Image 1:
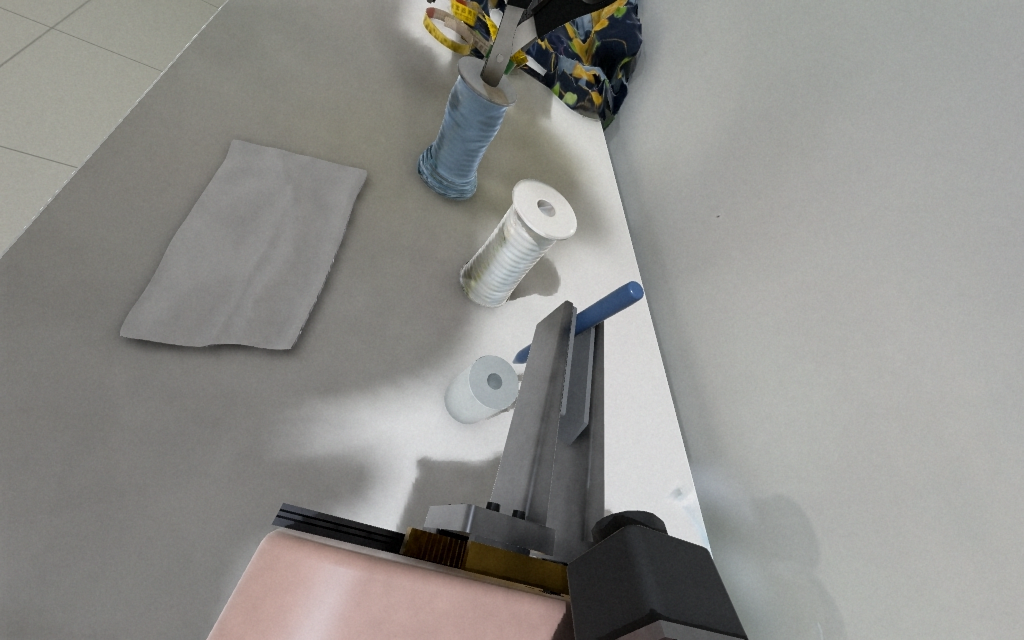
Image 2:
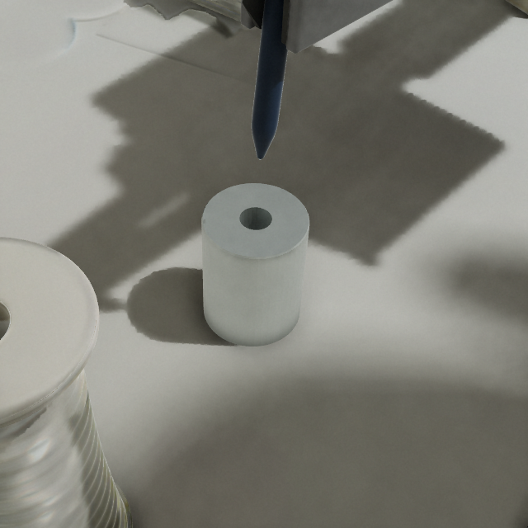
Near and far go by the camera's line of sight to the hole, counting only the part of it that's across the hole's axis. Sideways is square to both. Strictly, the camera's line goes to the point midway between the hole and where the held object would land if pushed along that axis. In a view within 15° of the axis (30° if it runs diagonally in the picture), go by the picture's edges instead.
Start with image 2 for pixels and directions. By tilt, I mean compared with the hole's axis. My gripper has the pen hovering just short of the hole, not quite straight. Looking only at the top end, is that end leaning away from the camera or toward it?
Away from the camera.
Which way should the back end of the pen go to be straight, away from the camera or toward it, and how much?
Toward the camera, 3 degrees.
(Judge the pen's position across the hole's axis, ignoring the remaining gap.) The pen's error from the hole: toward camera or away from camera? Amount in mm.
Toward camera, 3 mm.
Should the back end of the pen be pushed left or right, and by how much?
Left, 4°
